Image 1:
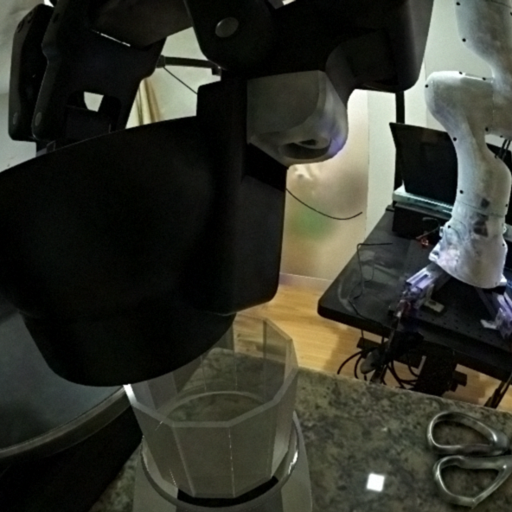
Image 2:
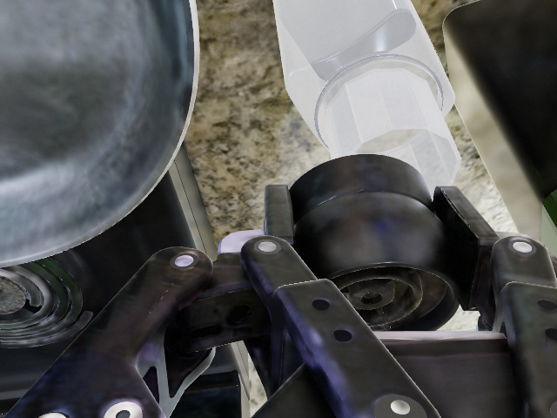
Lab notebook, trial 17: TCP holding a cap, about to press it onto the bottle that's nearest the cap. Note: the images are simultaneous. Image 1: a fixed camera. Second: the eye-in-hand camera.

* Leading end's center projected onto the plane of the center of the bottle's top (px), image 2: (349, 184)
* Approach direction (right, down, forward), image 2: [-0.07, -0.72, 0.69]
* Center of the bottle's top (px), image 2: (398, 173)
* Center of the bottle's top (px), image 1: (207, 356)
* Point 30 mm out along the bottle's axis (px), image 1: (189, 229)
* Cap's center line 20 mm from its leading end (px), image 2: (364, 256)
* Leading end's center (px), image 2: (355, 206)
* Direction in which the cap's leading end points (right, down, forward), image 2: [-0.05, -0.76, 0.65]
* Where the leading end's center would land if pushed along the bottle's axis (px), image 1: (145, 346)
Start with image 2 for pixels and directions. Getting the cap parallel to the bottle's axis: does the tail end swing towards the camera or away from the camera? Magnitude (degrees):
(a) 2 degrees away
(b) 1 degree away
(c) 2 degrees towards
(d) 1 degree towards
c
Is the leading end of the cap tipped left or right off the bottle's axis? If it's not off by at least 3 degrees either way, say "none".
none
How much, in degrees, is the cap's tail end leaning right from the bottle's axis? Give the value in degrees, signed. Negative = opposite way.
-2
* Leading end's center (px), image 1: (136, 312)
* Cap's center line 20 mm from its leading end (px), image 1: (111, 232)
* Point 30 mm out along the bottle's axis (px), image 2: (420, 242)
